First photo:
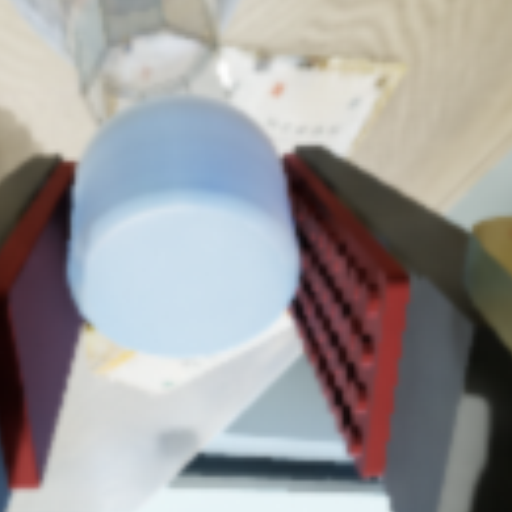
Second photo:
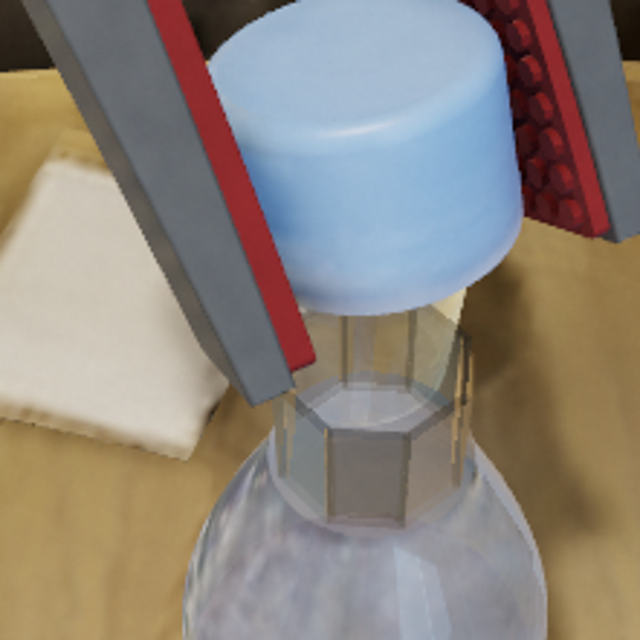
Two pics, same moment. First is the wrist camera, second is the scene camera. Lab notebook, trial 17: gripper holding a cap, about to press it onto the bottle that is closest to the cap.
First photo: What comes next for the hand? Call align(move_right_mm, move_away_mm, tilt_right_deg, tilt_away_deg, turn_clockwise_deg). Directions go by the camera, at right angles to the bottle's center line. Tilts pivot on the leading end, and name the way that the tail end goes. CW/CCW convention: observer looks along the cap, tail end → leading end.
align(-0.3, -0.2, 5, 9, 0)
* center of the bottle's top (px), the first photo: (158, 95)
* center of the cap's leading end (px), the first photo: (179, 188)
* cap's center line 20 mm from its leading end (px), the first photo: (184, 277)
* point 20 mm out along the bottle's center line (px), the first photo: (174, 176)
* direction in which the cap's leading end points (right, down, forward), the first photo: [-0.04, -0.77, 0.63]
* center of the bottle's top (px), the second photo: (374, 361)
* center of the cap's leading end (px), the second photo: (380, 225)
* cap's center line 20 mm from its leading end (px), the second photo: (349, 71)
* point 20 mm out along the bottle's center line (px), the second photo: (376, 242)
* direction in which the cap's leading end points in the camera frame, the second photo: [0.24, 0.65, 0.72]
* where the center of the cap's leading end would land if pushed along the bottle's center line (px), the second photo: (377, 361)
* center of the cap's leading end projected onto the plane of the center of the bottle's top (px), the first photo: (160, 96)
